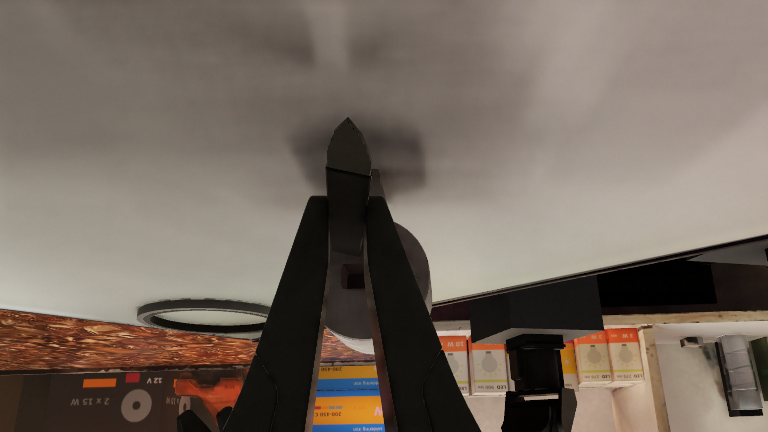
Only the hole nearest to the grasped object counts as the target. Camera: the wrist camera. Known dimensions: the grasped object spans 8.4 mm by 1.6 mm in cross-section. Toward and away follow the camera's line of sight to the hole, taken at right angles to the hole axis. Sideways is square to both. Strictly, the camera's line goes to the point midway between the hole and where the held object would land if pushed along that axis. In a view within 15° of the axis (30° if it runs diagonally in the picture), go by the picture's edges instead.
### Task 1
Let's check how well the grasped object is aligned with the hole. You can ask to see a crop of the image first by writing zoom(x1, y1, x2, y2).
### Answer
zoom(270, 190, 410, 330)
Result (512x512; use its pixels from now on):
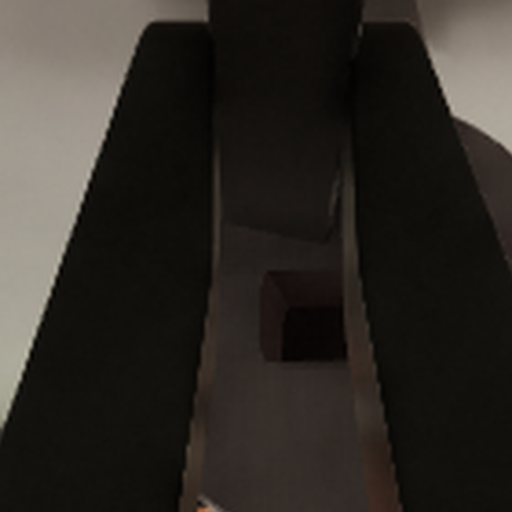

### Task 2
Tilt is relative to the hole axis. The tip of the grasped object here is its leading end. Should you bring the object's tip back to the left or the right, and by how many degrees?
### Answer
The right, 7.4°

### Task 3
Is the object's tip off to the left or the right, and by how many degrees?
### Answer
The left, 7.4°

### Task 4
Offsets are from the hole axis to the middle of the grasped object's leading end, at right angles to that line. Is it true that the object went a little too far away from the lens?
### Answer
Yes

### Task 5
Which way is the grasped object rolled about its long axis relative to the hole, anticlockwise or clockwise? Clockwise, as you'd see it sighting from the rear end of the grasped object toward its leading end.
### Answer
clockwise

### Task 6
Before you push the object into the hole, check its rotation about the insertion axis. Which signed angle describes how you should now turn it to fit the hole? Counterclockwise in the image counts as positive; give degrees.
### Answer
+11.7°

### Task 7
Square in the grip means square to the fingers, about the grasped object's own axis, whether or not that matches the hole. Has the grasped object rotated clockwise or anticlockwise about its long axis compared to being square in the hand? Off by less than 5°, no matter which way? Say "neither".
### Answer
clockwise

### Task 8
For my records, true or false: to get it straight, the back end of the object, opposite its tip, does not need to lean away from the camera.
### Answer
False

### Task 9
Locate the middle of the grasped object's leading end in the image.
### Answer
[275, 224]

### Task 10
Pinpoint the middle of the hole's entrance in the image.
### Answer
[350, 313]

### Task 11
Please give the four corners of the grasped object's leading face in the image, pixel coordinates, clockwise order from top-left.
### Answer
[223, 202], [332, 226], [328, 246], [218, 223]

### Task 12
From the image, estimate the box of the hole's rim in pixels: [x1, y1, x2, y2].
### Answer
[258, 265, 442, 362]

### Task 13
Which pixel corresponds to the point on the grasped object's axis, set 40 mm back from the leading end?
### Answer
[284, 55]

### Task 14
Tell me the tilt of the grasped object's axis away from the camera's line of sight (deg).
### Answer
14.1°

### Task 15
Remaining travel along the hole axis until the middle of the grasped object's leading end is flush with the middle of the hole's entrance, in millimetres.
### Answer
5 mm

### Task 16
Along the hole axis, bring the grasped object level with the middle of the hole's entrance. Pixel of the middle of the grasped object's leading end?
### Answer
[285, 242]

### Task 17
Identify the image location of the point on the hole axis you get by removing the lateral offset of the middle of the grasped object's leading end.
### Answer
[342, 297]

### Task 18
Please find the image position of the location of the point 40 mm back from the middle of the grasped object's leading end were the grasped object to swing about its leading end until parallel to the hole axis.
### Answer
[167, 26]
